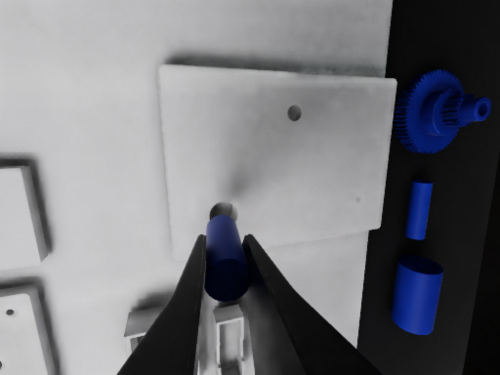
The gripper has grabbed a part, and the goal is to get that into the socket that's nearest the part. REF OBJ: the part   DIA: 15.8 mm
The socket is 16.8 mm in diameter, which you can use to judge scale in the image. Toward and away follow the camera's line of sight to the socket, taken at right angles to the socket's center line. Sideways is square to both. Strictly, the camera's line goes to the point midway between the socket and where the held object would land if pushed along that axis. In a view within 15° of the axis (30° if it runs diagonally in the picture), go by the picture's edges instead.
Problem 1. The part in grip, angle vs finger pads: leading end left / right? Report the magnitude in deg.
1° right

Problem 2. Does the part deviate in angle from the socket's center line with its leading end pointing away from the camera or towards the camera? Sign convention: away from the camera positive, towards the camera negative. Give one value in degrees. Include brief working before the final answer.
If it were straight, the part would be seen about 25° from end-on
It's seen about 20° from end-on
Its rear end leans 25 - 20 = 5° towards the camera, so its leading end points away from the camera
=> 5

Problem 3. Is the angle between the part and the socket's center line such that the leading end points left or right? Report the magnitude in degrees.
7° right
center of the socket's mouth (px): [224, 215]
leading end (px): [221, 229]
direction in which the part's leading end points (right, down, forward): [-0.15, -0.19, 0.97]
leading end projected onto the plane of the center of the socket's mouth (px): [214, 217]
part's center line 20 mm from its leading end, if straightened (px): [230, 245]
